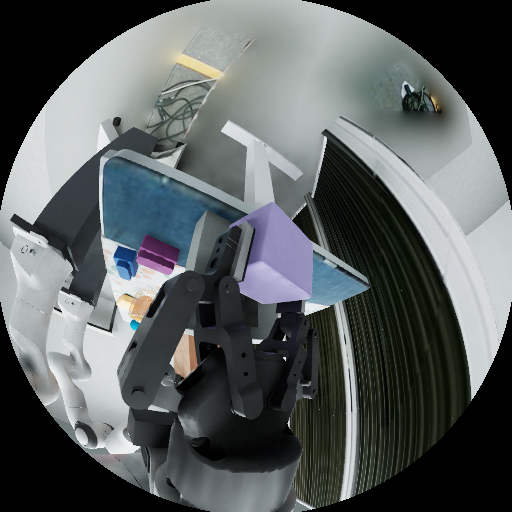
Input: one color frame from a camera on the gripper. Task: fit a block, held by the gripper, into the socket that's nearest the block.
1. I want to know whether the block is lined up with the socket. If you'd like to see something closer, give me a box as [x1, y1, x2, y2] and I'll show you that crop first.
[150, 170, 350, 370]
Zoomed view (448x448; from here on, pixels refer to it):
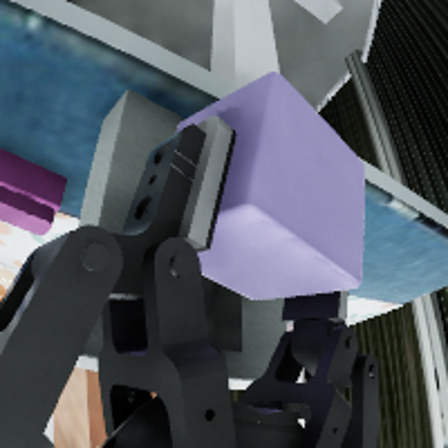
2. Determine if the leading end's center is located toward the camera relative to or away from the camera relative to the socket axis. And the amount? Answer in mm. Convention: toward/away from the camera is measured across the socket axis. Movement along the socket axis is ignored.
5.0 mm toward
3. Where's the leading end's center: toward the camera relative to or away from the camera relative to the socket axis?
toward
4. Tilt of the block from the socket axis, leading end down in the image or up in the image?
up
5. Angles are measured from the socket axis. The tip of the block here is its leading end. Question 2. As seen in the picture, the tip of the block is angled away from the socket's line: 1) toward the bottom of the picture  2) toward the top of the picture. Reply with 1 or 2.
2
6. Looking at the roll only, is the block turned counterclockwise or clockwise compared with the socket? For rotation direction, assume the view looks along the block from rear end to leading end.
clockwise
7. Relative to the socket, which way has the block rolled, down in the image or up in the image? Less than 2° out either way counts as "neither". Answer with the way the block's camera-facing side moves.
up
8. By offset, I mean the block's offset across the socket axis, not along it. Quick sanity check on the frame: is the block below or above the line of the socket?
Above
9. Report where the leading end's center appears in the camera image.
[215, 216]
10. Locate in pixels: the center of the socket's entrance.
[191, 288]
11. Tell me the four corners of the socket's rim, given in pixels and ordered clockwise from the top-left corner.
[139, 218], [240, 255], [242, 353], [127, 331]
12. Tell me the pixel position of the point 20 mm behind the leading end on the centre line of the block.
[257, 203]
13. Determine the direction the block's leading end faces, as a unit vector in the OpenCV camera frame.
[-0.72, 0.25, 0.65]
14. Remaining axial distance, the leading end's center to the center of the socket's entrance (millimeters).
37.6 mm
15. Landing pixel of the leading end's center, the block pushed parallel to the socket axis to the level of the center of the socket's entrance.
[160, 251]
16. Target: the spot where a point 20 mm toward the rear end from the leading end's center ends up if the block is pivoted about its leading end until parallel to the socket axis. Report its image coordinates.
[253, 191]
